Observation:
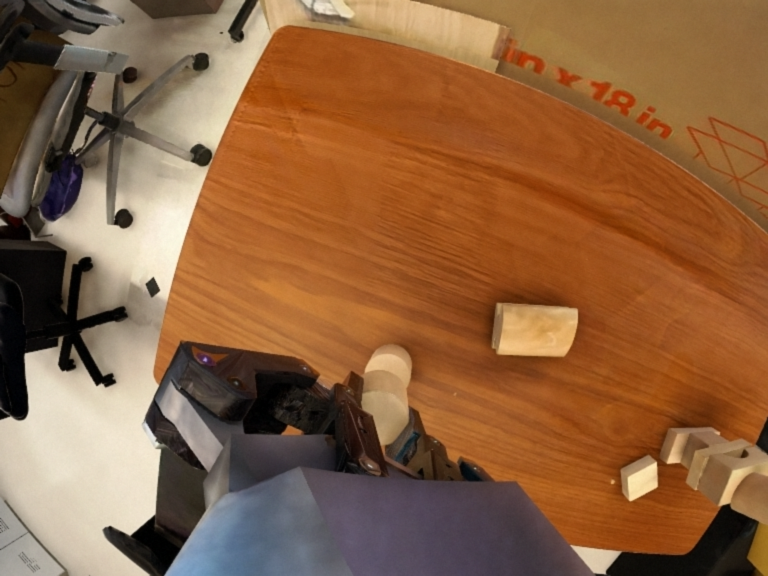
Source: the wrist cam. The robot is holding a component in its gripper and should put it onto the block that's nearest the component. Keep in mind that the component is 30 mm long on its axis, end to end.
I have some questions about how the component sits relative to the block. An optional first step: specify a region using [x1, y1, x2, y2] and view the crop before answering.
[340, 320, 440, 420]
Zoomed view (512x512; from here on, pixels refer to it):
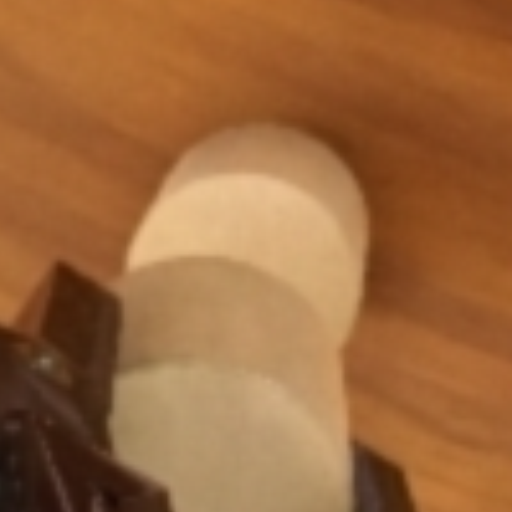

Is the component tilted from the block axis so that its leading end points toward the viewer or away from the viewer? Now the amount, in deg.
Toward, 1°

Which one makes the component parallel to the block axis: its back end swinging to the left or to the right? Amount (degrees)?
Left, 6°
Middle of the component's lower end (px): [201, 383]
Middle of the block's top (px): [241, 287]
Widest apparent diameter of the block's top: 238 px
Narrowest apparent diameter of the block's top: 224 px
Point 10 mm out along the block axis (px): [232, 311]
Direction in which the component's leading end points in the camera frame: [0.03, -0.09, 1.00]
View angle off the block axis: 17°
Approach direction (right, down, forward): [0.11, -0.04, 0.99]
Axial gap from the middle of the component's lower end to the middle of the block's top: 35.6 mm
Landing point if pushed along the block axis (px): [238, 287]
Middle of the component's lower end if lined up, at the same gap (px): [205, 383]
